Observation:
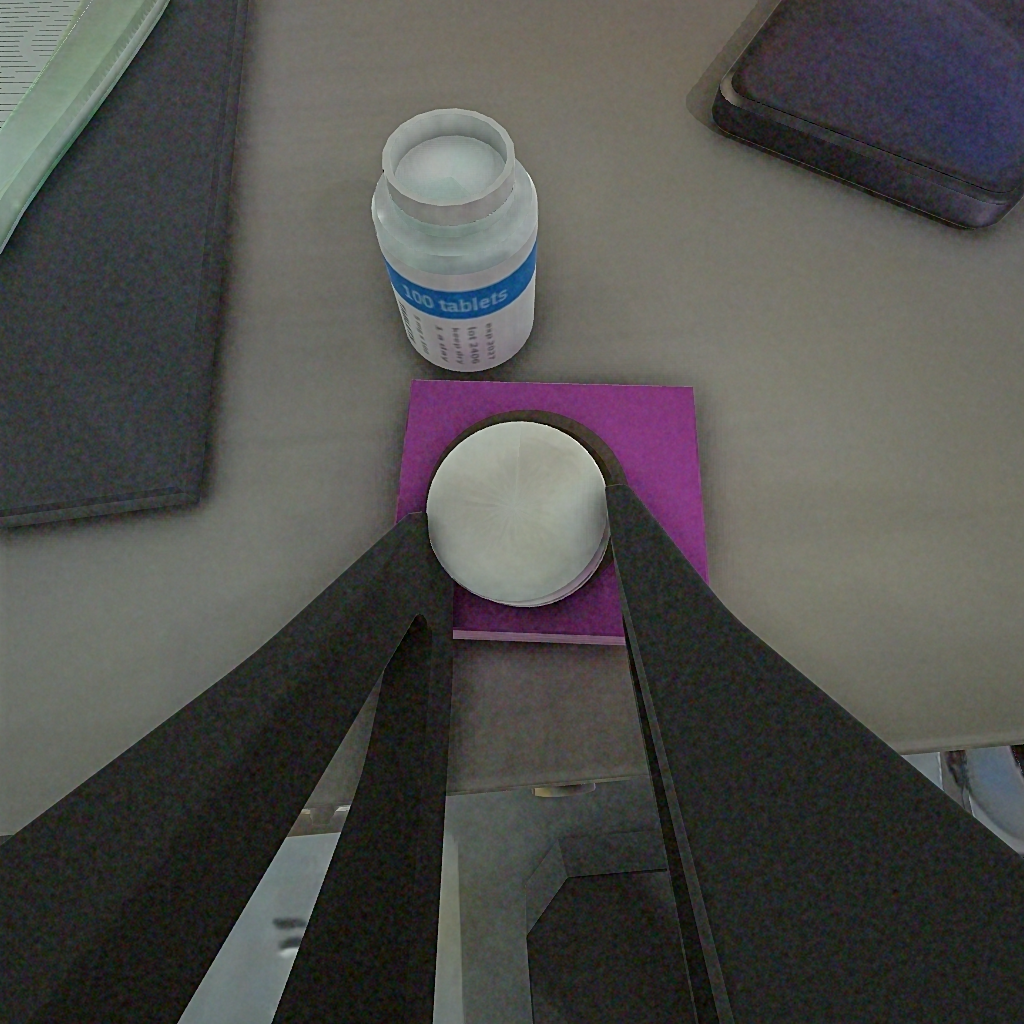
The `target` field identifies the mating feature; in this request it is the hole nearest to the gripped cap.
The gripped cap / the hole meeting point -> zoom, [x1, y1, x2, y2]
[290, 340, 720, 770]
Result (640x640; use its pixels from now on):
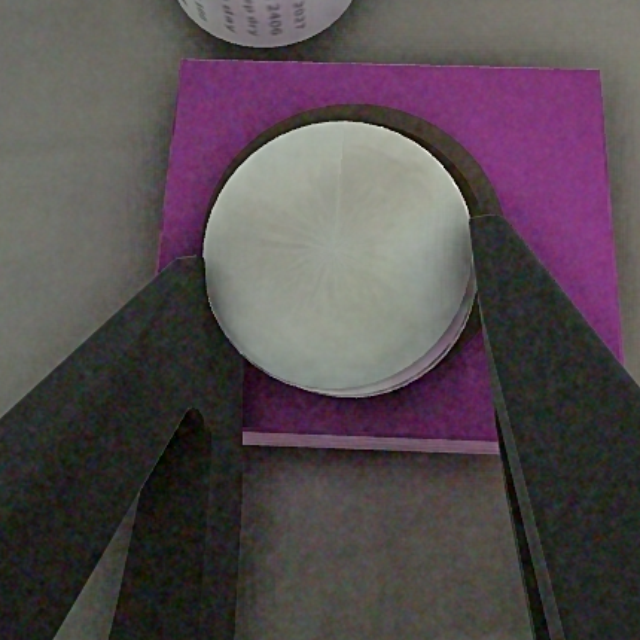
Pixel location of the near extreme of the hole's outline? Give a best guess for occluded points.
(350, 368)
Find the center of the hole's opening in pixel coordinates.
(354, 237)
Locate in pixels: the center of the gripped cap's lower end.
(351, 271)
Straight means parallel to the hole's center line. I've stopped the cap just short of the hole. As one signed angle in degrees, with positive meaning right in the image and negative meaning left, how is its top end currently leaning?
-8°
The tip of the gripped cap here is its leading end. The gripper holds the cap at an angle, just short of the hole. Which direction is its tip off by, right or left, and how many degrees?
Right, 8 degrees
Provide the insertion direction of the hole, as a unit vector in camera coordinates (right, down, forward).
[0.02, 0.33, 0.94]
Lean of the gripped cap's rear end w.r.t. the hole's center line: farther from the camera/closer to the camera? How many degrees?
closer, 8 deg
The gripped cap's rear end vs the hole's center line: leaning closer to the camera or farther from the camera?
closer
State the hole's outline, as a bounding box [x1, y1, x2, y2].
[222, 121, 485, 368]
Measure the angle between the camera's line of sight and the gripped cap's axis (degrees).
13 deg
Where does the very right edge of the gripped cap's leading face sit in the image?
(477, 272)
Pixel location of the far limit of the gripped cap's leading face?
(351, 152)
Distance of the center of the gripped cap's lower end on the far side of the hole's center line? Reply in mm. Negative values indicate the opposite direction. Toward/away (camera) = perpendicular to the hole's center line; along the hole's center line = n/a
-5
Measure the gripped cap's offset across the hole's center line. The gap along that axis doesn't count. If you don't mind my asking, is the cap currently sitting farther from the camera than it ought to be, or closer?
closer
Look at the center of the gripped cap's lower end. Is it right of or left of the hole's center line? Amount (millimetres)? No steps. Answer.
0 mm
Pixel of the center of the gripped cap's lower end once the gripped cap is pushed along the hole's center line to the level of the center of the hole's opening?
(350, 279)
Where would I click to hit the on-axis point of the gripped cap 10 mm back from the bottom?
(336, 254)
